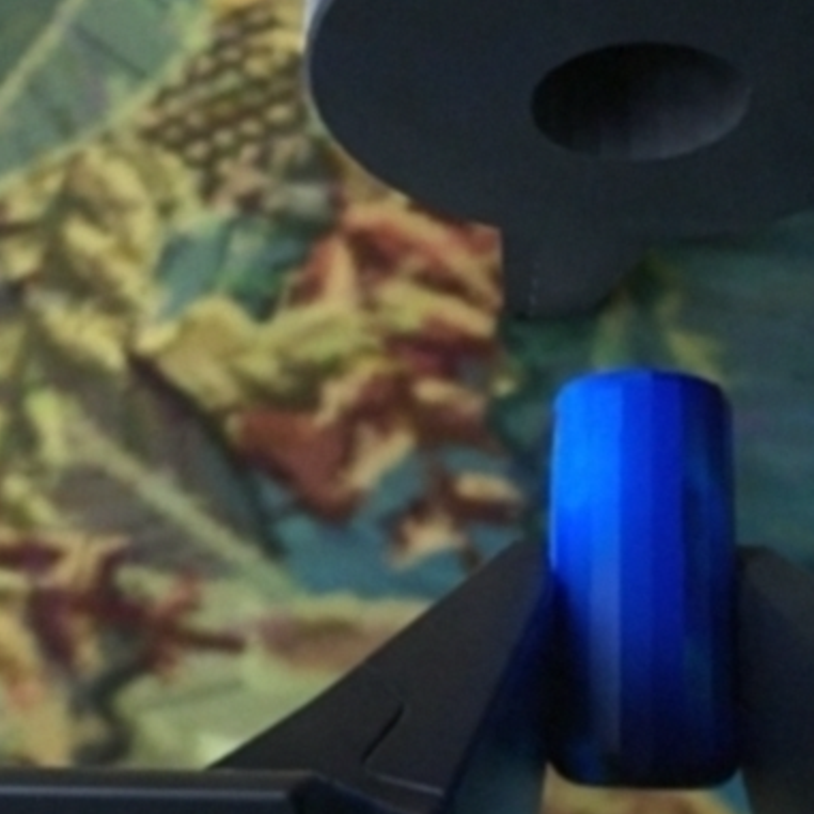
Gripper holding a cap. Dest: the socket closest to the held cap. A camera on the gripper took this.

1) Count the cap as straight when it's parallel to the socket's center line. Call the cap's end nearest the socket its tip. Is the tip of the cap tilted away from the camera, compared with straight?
Yes

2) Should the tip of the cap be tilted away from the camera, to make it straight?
No

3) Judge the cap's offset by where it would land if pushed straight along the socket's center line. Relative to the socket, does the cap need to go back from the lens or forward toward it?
Forward toward the lens, 7.6 mm.
